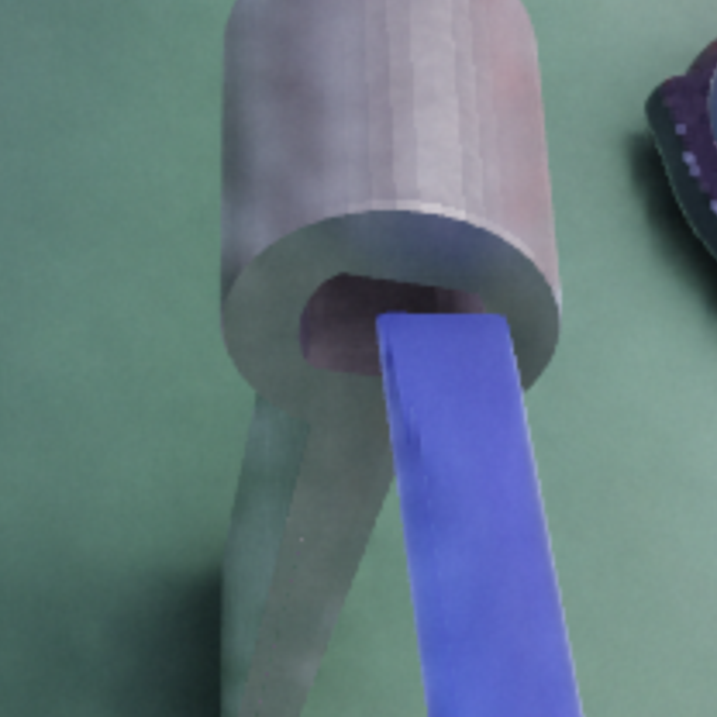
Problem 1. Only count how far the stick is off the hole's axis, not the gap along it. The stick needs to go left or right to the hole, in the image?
Left
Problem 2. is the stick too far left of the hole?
no
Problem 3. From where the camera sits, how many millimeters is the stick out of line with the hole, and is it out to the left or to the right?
3 mm, to the right
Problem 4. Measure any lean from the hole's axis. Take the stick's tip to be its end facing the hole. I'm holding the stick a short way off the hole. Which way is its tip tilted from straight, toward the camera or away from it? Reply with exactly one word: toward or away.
away
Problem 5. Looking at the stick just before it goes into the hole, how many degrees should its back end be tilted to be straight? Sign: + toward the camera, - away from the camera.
-8°
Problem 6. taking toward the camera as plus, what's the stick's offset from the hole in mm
+4 mm
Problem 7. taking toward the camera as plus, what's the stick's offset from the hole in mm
+4 mm
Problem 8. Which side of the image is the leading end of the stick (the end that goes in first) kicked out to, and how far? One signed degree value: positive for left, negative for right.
4°
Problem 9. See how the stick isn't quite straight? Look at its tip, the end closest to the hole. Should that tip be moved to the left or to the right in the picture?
Right
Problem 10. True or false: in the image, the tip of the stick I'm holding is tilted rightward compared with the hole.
False
